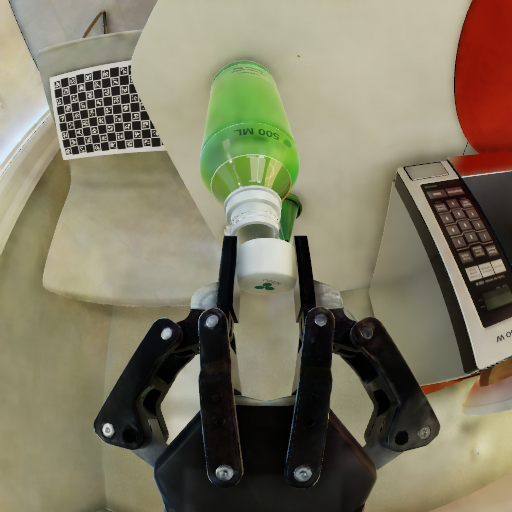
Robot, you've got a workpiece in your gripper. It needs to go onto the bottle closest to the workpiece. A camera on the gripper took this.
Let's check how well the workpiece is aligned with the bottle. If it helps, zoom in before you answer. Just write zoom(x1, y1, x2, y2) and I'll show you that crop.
zoom(220, 190, 330, 300)
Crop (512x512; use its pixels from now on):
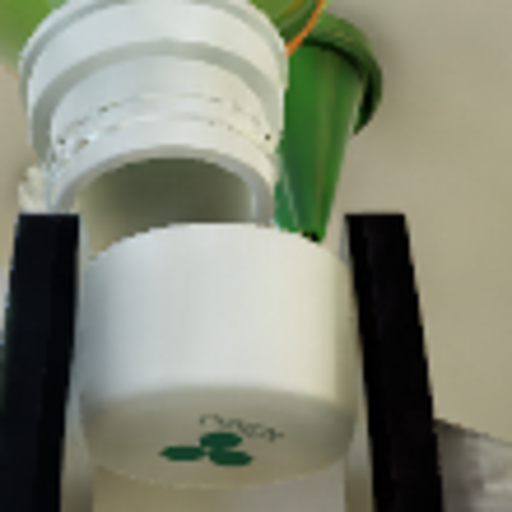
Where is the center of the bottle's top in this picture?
[164, 217]
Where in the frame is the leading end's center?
[217, 291]
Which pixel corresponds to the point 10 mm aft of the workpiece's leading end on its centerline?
[217, 377]
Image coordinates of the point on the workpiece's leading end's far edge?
[221, 353]
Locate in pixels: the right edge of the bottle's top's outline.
[276, 207]
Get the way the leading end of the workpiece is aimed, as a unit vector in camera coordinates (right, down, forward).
[0.02, -0.88, 0.47]
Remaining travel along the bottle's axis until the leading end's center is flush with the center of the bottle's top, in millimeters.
10 mm
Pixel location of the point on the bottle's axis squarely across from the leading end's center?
[170, 294]
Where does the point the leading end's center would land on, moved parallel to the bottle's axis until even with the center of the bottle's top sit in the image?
[209, 215]
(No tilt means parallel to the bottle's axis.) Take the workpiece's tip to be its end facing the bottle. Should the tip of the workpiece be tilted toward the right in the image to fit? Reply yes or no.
no
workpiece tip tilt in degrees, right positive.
5
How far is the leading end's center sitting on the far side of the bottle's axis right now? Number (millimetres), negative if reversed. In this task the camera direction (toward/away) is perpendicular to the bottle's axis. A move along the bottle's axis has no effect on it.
0
